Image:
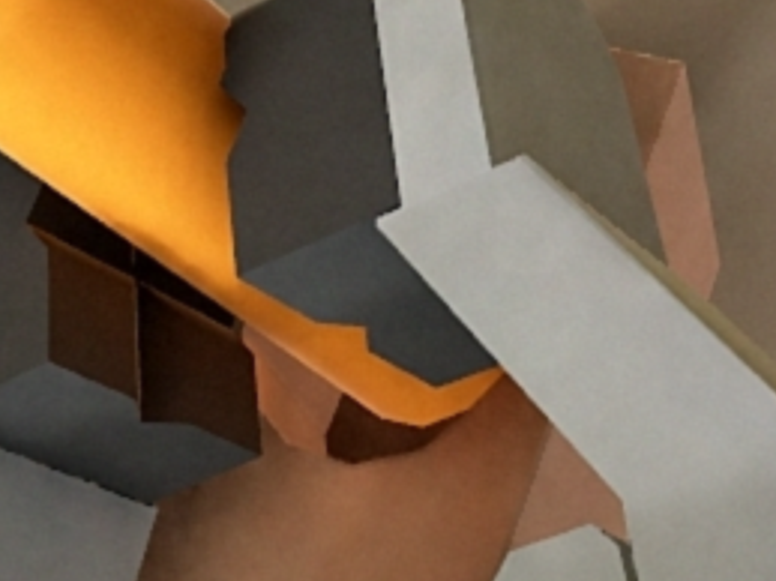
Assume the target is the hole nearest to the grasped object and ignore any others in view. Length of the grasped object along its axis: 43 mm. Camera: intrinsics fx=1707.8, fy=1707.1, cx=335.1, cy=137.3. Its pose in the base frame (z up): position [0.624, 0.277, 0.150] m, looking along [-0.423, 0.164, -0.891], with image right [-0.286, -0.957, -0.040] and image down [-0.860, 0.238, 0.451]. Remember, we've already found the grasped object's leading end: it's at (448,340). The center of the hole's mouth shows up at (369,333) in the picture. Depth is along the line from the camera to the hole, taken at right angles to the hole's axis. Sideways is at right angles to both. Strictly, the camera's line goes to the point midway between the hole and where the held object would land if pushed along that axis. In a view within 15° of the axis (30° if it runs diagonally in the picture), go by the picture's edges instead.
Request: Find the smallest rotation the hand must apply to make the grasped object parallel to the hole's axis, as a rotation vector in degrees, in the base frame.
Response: [11, -9, -17]

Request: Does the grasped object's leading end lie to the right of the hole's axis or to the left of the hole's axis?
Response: Right

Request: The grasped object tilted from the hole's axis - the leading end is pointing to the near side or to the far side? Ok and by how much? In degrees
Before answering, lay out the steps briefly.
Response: Leading end at (448,340)
30 mm back along its center line: (142,99)
If it were straight, that would be at (323,107)
The difference has a component of 123.0 px to the far side
At about 15.75 px/mm, that's 123.0 / 15.75 = 7.8 mm
Its tail end leans asin(7.8 / 30) = 15° that way, so its leading end points to the near side
Answer: 15° to the near side

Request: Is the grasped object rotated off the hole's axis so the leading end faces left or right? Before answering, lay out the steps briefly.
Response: Leading end at (448,340)
30 mm back along its center line: (142,99)
If it were straight, that would be at (323,107)
The difference has a component of 154.0 px left
At about 19.52 px/mm, that's 154.0 / 19.52 = 7.9 mm
Its tail end leans asin(7.9 / 30) = 15° that way, so its leading end points right
Answer: Right

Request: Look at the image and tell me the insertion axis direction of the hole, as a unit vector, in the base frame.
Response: [-0.84, 0.00, -0.54]

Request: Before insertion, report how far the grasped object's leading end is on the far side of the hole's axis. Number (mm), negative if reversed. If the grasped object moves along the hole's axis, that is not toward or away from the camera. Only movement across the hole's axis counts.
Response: -4.6

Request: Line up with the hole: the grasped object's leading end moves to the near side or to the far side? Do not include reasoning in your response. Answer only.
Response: Far side
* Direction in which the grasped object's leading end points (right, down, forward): [0.58, 0.50, 0.64]
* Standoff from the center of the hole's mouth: 2.5 mm
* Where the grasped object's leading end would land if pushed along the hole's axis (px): (456,355)
